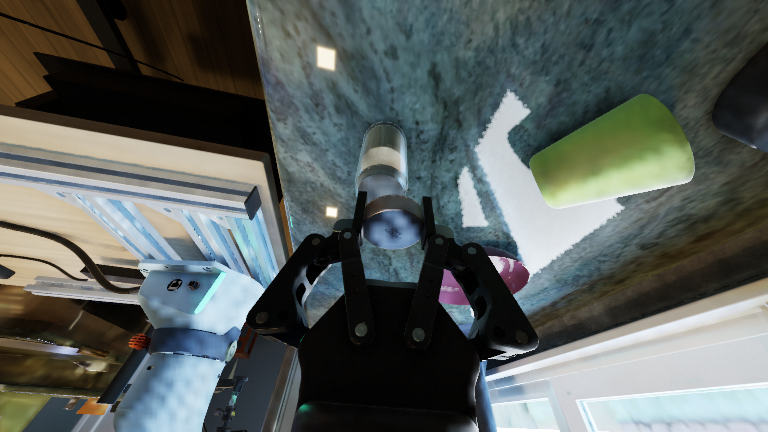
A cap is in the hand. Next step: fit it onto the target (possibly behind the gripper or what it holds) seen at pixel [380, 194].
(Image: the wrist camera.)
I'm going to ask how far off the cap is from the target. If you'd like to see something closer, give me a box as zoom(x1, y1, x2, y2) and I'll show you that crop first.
zoom(320, 160, 450, 290)
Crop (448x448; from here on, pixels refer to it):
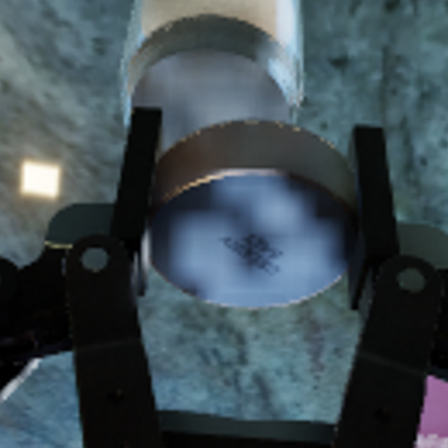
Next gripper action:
Shift the cap 10.4 mm to the left and 5.6 mm toward the viewer. Then slide it straight on.
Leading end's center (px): (251, 196)
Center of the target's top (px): (209, 117)
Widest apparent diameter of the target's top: 176 px
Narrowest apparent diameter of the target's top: 131 px
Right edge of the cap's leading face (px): (356, 201)
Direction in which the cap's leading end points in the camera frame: [0.04, -0.72, 0.69]
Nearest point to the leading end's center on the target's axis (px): (204, 175)
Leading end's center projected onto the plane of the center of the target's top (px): (252, 137)
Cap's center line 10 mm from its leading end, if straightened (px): (250, 230)
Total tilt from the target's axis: 1°
